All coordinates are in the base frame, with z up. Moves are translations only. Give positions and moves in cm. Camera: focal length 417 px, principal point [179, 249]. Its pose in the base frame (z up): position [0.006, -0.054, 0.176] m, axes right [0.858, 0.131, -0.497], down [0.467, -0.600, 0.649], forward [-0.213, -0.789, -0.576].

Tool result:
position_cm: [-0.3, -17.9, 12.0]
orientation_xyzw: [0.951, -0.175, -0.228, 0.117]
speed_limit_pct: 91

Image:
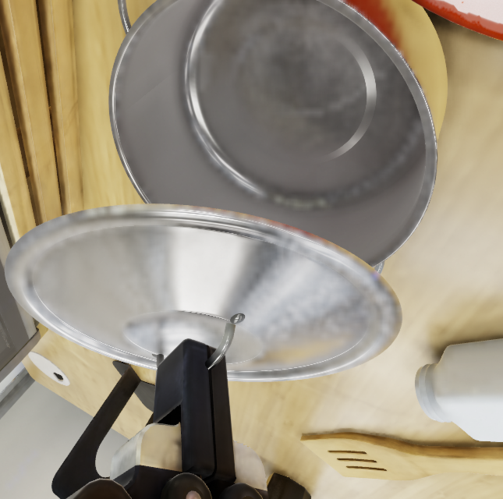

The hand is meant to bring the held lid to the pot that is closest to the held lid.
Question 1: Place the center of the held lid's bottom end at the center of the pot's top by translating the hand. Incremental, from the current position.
[-1.2, 2.3, -5.1]

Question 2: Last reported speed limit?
91%
